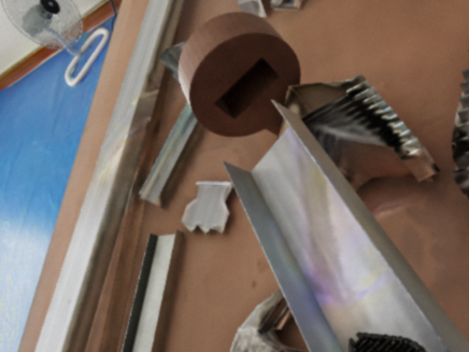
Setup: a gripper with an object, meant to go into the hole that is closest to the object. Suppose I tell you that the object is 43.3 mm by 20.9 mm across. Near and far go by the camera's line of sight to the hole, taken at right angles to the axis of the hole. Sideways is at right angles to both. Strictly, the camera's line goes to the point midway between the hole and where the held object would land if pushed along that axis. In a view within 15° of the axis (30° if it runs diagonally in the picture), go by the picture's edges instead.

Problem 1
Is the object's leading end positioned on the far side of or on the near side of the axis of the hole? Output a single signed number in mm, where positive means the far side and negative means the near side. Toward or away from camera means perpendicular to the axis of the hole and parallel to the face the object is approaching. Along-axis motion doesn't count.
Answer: -20.3

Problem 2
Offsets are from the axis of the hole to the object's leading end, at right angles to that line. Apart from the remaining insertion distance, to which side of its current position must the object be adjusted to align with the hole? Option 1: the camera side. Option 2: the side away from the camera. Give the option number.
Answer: 2

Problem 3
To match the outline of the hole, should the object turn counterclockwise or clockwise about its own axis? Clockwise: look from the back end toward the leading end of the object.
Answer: Clockwise

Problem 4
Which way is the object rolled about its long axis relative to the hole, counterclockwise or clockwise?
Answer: Counterclockwise

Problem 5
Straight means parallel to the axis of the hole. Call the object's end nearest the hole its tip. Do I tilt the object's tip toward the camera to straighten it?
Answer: Yes.

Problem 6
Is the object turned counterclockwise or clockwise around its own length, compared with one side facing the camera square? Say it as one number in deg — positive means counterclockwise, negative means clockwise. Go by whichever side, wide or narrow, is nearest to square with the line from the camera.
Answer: 25
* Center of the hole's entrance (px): [247, 89]
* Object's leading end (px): [260, 138]
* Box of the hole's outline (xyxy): [213, 57, 280, 119]
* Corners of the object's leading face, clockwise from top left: [272, 99], [299, 115], [250, 173], [222, 161]
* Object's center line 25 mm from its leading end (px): [277, 167]
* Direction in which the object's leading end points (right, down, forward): [-0.34, -0.64, 0.69]
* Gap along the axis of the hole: 68.5 mm
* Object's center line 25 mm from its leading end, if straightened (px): [278, 168]
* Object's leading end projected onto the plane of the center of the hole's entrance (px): [222, 75]
